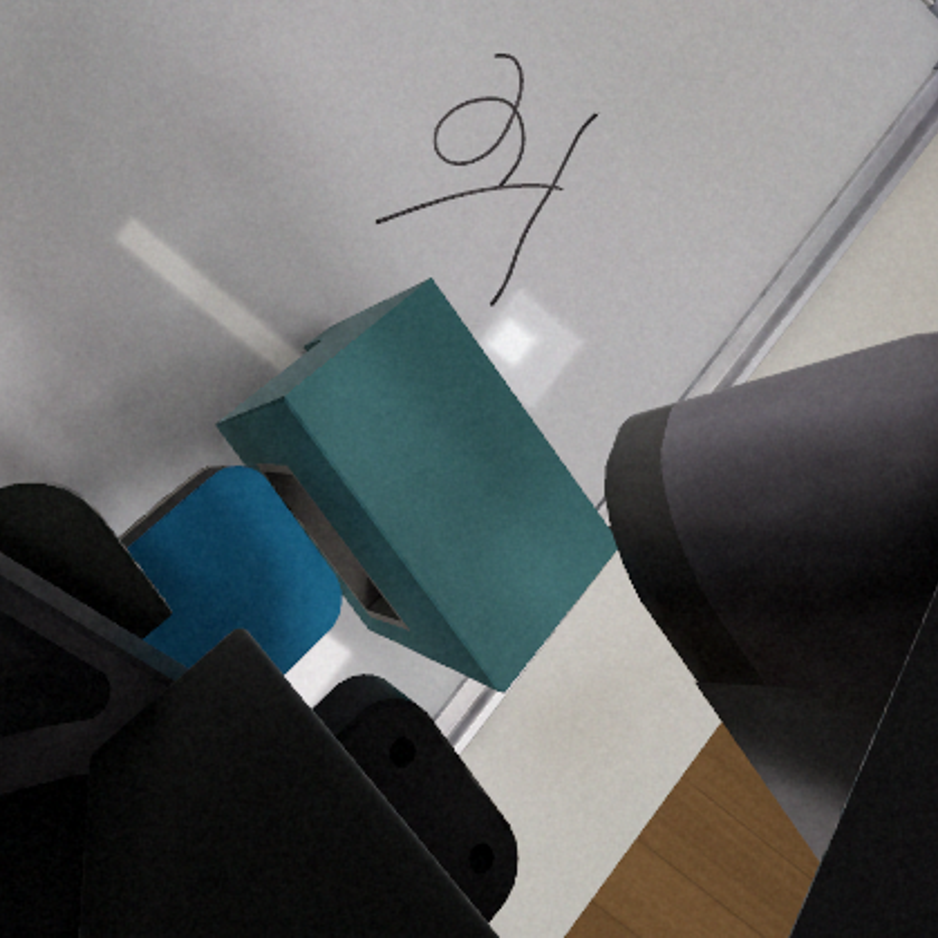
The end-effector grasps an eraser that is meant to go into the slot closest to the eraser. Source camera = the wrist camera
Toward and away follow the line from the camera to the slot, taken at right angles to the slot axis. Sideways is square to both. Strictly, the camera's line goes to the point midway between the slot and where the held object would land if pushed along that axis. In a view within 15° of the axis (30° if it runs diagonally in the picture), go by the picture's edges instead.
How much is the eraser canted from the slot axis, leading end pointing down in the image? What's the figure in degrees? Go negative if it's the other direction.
1
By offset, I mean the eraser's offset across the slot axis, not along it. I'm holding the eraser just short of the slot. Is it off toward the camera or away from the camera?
It's off toward the camera.
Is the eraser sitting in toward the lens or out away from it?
in
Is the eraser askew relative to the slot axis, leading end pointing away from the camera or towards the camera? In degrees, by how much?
away, 1 degree
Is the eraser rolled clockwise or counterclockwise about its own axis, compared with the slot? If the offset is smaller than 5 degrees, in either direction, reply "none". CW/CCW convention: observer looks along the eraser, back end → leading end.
none
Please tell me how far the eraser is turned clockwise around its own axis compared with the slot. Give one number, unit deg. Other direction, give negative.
0
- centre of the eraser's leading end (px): (290, 523)
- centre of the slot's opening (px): (330, 544)
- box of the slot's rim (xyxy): [263, 472, 398, 620]
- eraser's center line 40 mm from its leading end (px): (171, 628)
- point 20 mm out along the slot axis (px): (281, 591)
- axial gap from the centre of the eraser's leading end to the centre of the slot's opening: 9 mm
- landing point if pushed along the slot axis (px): (313, 502)
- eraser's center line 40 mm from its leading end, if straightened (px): (173, 630)
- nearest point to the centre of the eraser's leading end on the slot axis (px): (308, 565)
